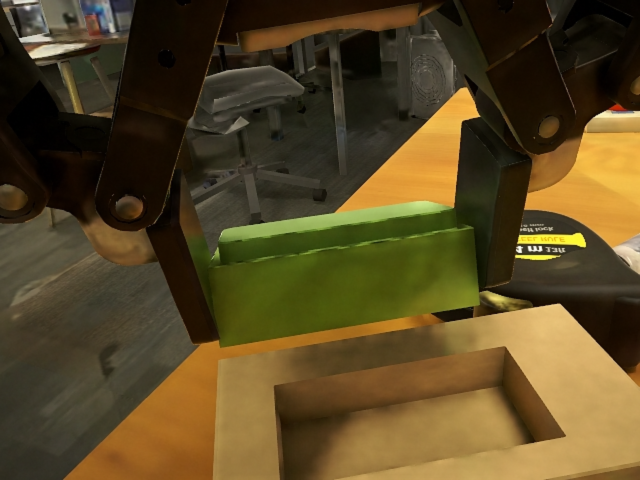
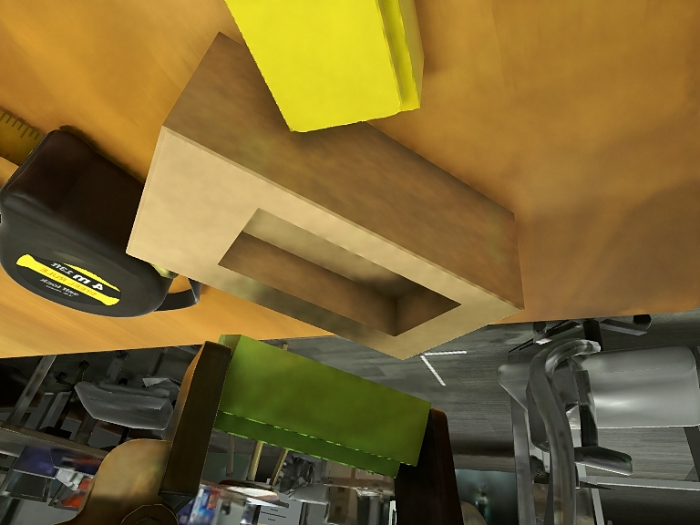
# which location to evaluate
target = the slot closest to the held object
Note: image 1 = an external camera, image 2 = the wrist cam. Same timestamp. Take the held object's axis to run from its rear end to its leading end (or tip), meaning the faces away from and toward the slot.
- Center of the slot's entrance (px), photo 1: [406, 408]
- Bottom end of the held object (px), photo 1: [343, 308]
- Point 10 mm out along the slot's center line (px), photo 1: [406, 377]
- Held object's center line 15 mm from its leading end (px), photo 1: [336, 253]
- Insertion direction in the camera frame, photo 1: [0.10, 0.88, 0.47]
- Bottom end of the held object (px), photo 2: [324, 367]
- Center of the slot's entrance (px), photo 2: [339, 284]
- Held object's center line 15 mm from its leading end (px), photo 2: [309, 415]
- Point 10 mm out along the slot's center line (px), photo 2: [334, 314]
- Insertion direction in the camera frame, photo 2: [0.13, -0.82, 0.56]
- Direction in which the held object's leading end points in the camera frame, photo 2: [0.30, -0.91, 0.30]
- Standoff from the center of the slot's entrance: 16.2 mm
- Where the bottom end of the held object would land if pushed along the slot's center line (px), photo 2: [332, 322]
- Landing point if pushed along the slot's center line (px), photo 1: [347, 355]
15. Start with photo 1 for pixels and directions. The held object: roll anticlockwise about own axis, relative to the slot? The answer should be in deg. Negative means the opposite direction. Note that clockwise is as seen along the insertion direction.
1
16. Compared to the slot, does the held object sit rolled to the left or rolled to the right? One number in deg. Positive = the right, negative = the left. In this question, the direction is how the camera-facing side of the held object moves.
1
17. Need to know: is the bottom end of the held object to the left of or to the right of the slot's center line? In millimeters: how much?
14.5 mm left
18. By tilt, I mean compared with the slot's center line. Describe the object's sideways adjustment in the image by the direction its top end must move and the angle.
Right, 3°
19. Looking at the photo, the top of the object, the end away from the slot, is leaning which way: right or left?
left
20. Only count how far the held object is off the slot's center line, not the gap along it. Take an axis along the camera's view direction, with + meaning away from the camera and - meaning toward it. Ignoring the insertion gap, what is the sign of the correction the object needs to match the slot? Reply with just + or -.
-
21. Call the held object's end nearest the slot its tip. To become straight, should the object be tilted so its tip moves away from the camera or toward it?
It should be tilted so its tip moves away from the camera.
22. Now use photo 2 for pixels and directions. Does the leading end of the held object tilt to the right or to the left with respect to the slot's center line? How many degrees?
8° right
